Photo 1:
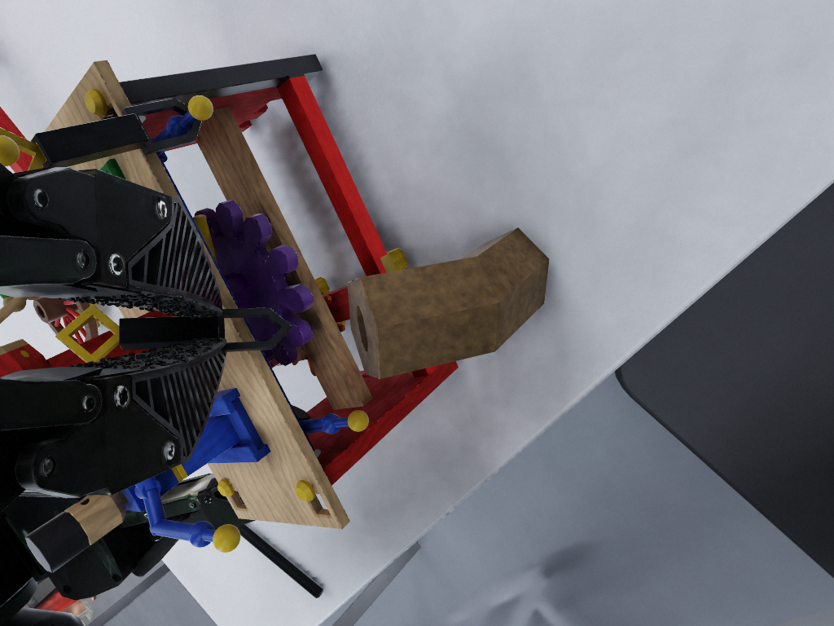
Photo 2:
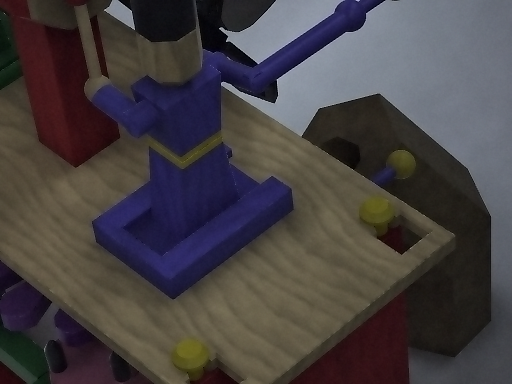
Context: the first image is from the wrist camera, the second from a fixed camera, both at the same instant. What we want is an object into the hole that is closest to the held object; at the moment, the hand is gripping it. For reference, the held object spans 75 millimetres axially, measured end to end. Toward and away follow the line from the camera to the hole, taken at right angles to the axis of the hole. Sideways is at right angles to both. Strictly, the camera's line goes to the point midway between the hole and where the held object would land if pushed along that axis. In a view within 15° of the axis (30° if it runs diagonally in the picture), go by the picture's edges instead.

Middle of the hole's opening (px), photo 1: (362,328)
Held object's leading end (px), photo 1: (291,327)
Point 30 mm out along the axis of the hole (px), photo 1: (284,344)
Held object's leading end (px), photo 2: (276,99)
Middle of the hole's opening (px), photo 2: (338,155)
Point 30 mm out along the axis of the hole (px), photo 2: (275,105)
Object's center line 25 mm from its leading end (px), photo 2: (214,50)
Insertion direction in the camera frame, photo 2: [0.62, 0.45, 0.64]
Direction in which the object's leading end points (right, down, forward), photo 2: [0.69, 0.51, 0.51]
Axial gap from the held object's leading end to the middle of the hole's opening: 26.4 mm
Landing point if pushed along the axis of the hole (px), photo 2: (331,143)
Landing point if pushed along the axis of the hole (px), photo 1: (360,313)
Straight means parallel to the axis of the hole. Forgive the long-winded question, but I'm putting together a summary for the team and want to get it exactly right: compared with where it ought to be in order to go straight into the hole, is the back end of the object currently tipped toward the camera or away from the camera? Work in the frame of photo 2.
Away
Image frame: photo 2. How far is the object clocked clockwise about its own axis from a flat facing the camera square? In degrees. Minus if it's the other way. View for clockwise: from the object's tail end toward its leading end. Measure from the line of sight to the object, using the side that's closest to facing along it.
-26.7
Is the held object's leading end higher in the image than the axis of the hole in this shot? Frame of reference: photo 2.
Yes
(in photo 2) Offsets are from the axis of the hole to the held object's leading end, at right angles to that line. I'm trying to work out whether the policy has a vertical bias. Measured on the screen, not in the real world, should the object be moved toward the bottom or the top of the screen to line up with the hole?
Bottom
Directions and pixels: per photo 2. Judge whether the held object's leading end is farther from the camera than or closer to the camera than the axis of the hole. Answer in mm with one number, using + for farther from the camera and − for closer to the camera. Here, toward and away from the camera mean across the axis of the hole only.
6.1
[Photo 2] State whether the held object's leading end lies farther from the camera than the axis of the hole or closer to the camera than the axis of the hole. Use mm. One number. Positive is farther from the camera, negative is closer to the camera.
6.1
